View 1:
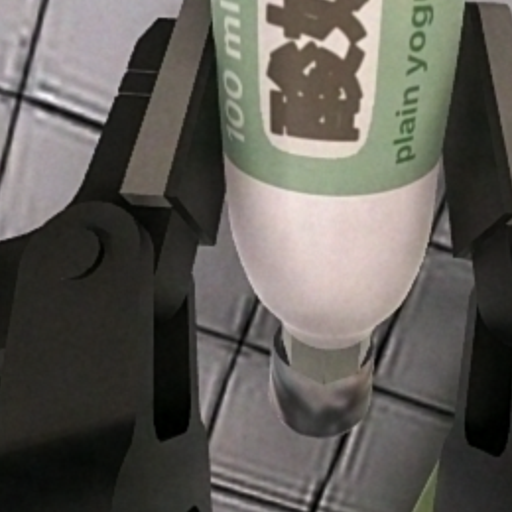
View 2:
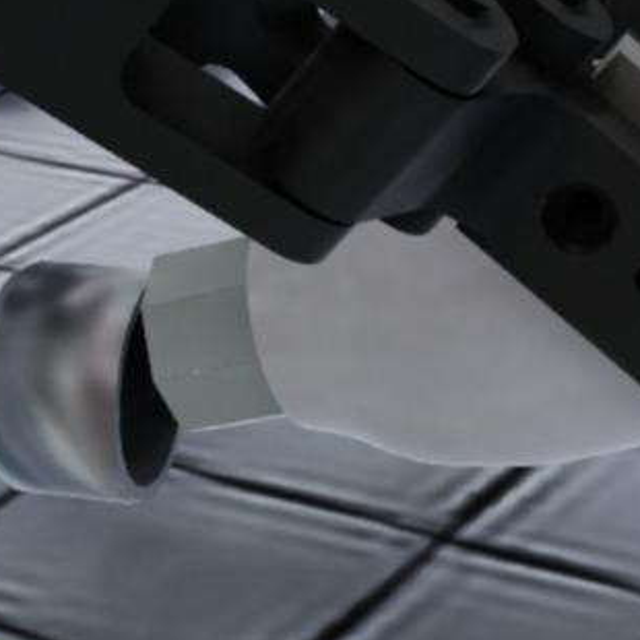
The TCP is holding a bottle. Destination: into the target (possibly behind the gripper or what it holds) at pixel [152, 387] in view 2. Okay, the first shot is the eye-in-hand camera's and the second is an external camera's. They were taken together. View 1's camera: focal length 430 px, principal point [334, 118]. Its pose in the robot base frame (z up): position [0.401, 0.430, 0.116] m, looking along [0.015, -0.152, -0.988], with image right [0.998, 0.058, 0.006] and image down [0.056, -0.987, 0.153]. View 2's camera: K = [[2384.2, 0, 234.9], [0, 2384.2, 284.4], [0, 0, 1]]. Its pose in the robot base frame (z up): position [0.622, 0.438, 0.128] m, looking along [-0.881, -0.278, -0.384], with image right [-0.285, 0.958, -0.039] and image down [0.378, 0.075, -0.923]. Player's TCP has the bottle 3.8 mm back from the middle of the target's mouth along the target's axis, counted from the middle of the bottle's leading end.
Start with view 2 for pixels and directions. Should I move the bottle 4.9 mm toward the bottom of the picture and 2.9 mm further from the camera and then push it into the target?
No. Swing the bottle's rear end 15° toward the bottom of the picture and 7° further from the camera, pivoting on its leading end. Then make that move, and push it straight in.

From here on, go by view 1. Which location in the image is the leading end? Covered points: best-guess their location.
[326, 342]

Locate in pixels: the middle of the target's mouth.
[323, 340]

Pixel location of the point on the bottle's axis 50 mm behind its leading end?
[335, 152]

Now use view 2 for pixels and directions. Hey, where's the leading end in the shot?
[182, 344]

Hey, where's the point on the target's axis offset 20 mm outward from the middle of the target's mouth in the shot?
[332, 405]

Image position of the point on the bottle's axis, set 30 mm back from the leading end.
[450, 290]

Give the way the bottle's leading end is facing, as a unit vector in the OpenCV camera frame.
[-0.91, 0.19, 0.36]

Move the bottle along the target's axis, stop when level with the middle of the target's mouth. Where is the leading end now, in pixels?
[148, 340]

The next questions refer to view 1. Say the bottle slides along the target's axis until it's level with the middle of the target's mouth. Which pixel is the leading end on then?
[325, 357]

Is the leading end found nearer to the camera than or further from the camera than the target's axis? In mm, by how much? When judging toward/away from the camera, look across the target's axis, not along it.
Nearer, 5.7 mm

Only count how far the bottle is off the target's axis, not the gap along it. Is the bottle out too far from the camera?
No
